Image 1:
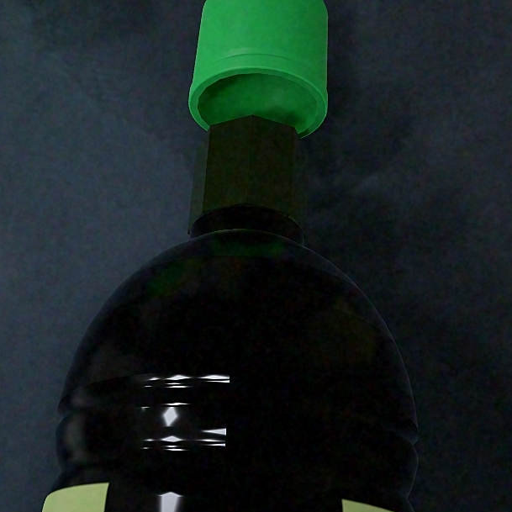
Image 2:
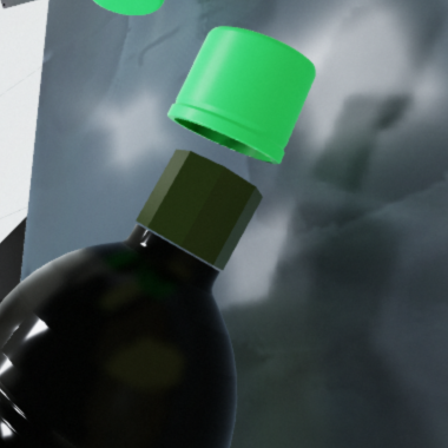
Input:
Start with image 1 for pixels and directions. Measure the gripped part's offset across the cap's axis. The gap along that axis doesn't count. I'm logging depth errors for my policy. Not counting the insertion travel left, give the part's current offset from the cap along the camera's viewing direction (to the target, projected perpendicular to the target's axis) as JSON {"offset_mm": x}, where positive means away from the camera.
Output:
{"offset_mm": 5}
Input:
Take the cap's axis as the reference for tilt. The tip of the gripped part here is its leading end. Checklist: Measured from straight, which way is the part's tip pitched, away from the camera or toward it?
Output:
The tip is pitched 7° away from the camera.
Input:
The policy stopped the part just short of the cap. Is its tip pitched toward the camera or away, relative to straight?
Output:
Its tip is pitched away from the camera.
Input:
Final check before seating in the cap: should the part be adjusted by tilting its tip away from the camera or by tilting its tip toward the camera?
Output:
It should be adjusted by tilting its tip 7° toward the camera.
